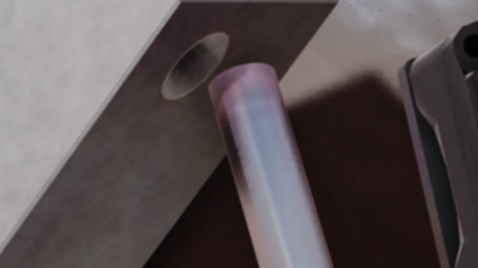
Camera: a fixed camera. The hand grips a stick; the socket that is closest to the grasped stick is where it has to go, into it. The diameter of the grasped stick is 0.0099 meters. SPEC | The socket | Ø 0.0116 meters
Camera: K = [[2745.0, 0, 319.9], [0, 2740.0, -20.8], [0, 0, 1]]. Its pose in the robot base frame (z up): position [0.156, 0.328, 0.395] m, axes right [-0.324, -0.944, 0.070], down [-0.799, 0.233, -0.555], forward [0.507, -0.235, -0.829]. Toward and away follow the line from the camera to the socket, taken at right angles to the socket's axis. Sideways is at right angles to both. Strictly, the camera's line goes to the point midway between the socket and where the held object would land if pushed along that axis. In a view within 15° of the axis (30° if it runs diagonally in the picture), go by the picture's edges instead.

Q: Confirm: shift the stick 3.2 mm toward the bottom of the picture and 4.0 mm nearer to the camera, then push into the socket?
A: No. Swing the stick's tail end 26° toward the top of the picture and 7° further from the camera, pivoting on its leading end. Then make that move, and guide it straight in.
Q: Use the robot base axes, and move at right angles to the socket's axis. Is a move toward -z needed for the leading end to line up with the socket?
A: no
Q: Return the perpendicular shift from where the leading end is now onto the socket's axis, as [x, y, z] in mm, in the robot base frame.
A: [-1.8, 4.2, 2.4]
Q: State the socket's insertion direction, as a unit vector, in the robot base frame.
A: [0.92, 0.40, 0.00]
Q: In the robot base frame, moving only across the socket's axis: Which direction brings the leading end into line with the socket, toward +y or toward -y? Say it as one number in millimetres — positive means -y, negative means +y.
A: -4.2
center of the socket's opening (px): [195, 66]
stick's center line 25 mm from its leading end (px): [286, 233]
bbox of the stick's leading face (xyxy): [208, 63, 274, 96]
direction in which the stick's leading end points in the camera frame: [-0.27, -0.85, 0.45]
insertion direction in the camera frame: [-0.68, -0.64, 0.37]
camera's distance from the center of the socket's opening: 39.7 cm
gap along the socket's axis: 5.0 mm
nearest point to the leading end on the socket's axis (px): [218, 88]
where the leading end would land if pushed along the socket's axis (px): [218, 57]
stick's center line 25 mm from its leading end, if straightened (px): [358, 194]
